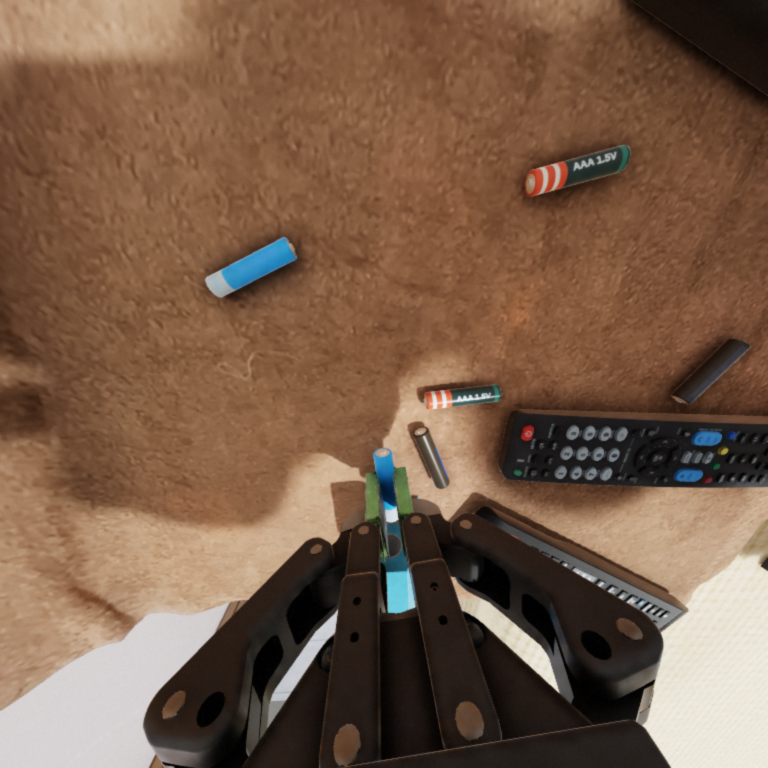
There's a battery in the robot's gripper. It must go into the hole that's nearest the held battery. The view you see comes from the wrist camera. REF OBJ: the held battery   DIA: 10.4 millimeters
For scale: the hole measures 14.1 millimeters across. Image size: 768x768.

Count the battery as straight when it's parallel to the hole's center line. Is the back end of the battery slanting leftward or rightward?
It slants leftward.

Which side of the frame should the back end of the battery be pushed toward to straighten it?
Right

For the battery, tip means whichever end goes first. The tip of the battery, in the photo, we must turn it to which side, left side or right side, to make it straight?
left

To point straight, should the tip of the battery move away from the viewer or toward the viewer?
away

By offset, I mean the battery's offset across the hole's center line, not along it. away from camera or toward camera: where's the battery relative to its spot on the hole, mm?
away from camera, 10.3 mm

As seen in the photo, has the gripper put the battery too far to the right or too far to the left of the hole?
It has put it too far to the right.

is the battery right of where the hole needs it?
yes
